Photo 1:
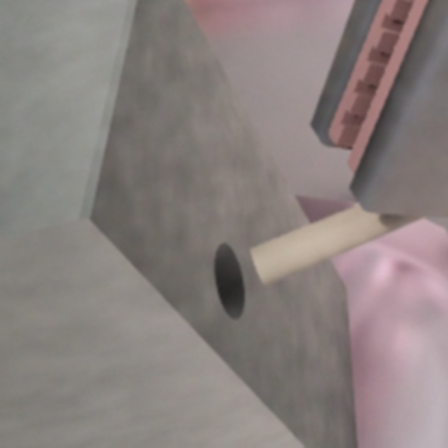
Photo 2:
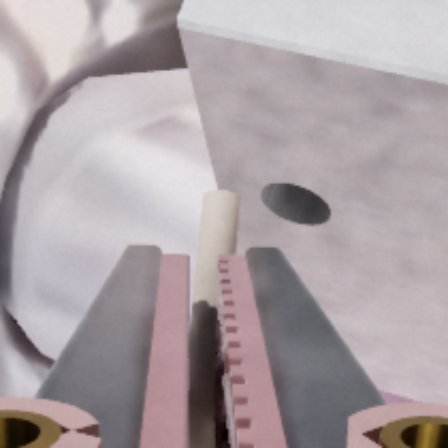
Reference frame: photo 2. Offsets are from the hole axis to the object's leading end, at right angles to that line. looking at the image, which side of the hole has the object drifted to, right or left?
left
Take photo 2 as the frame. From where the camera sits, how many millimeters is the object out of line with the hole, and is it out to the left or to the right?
9.3 mm, to the left
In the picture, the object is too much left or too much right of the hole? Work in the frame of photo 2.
Too much left
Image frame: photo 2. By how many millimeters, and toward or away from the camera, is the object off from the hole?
8.5 mm toward the camera.
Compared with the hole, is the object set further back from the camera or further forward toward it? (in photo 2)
Further forward
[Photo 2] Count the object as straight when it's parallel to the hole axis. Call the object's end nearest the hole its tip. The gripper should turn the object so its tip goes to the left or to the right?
So the tip goes to the right.
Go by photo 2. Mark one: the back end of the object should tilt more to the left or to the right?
left
